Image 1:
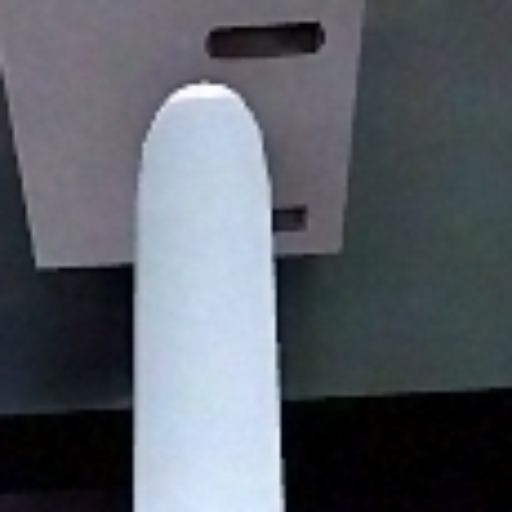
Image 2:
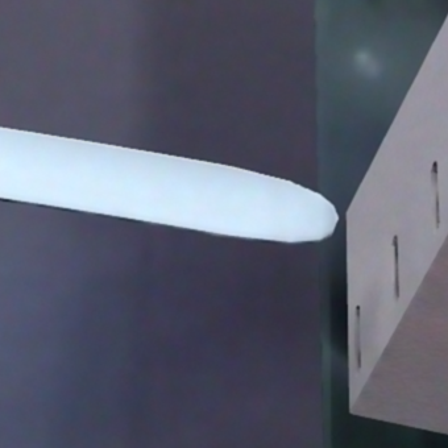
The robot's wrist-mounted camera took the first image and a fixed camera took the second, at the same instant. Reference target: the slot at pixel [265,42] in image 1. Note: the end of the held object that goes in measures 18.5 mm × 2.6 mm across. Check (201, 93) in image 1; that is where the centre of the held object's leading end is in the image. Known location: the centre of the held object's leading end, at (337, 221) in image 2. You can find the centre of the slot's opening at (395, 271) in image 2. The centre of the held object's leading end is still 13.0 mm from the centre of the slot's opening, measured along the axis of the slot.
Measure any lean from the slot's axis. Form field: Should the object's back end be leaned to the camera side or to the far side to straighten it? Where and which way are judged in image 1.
The back end should be leaned 4° to the camera side.
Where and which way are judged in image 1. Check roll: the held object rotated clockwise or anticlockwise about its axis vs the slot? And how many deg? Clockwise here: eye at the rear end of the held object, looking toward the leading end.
1° anticlockwise
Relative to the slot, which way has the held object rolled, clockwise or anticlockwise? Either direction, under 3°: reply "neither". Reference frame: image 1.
neither
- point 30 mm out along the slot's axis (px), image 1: (270, 154)
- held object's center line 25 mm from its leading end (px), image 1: (203, 205)
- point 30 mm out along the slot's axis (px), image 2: (261, 241)
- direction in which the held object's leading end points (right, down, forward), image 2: [0.96, 0.17, 0.22]
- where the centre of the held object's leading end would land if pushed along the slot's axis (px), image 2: (393, 234)
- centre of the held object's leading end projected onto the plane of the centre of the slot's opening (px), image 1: (200, 45)
